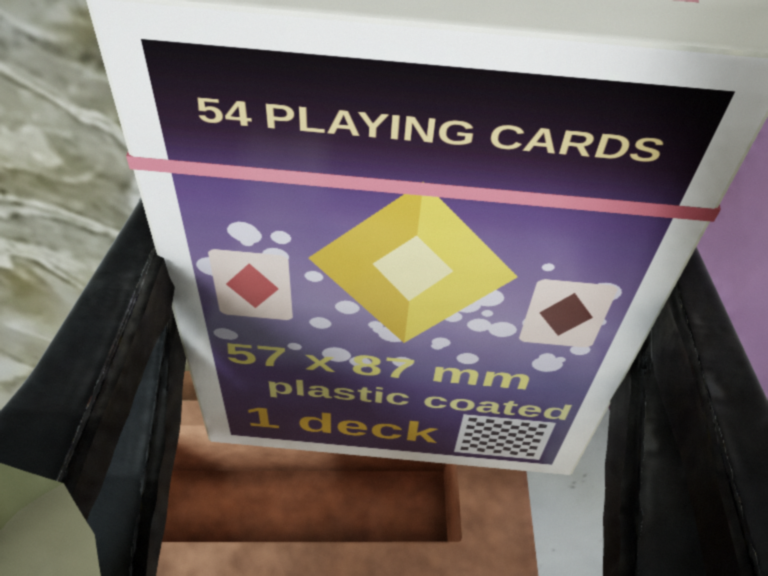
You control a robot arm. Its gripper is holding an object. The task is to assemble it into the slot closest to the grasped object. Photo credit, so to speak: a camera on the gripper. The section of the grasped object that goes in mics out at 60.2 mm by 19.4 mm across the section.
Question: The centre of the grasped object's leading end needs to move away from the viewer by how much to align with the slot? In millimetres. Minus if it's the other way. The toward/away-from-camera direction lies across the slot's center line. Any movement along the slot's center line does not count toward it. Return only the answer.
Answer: +0.9

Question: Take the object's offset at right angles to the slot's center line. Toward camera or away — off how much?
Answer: 0.9 mm toward the camera.

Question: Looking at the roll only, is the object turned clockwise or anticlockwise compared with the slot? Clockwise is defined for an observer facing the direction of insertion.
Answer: Clockwise

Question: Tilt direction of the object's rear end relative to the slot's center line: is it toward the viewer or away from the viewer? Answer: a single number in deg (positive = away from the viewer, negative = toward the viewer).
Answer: -1

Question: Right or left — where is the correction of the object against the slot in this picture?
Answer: Left

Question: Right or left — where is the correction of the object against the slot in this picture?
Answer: Left

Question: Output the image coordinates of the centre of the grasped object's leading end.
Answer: (394, 406)

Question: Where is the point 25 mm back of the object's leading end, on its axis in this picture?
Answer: (402, 331)

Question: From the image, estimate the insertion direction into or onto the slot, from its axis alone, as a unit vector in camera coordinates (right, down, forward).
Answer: [-0.05, 0.58, 0.82]

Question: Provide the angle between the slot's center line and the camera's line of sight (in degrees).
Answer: 23

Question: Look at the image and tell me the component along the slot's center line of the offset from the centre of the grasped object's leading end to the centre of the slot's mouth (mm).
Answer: 34.5

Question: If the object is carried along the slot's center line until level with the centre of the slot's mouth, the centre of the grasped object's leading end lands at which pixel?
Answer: (384, 487)

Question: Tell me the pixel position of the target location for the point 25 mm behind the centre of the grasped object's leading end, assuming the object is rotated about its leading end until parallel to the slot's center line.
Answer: (403, 327)

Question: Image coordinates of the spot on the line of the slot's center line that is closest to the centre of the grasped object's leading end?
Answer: (290, 399)

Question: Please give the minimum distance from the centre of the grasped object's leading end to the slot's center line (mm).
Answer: 17.7
